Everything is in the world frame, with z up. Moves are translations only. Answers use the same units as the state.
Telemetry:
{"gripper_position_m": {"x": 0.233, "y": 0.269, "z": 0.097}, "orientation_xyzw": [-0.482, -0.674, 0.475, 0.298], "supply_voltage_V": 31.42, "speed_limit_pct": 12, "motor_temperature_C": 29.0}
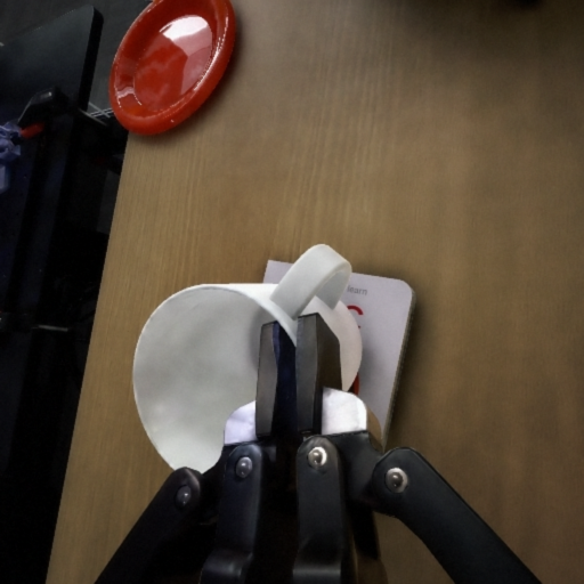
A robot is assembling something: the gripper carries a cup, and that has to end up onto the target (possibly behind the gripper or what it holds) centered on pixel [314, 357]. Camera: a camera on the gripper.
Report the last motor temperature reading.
29.0 C
